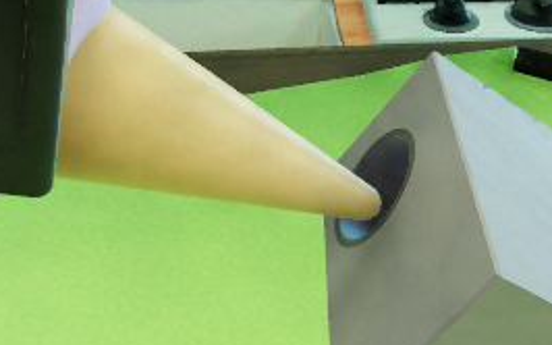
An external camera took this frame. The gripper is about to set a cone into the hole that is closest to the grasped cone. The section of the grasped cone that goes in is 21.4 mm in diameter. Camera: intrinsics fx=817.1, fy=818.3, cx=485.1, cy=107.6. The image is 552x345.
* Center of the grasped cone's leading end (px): (378, 208)
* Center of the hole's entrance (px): (373, 186)
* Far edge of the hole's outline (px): (353, 176)
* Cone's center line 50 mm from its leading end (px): (103, 99)
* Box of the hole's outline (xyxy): [339, 136, 409, 239]
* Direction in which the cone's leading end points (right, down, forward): [0.79, 0.39, 0.48]
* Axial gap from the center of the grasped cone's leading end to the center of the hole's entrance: 2.0 mm
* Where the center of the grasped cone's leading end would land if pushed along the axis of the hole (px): (387, 213)

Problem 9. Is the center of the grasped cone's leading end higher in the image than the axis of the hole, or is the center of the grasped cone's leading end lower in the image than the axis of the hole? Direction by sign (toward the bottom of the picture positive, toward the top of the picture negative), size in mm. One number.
3.2

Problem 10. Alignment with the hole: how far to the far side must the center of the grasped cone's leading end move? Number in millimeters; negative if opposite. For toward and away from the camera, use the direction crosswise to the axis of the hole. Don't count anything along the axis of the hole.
11.0

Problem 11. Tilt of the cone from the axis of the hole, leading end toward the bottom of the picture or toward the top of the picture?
Up
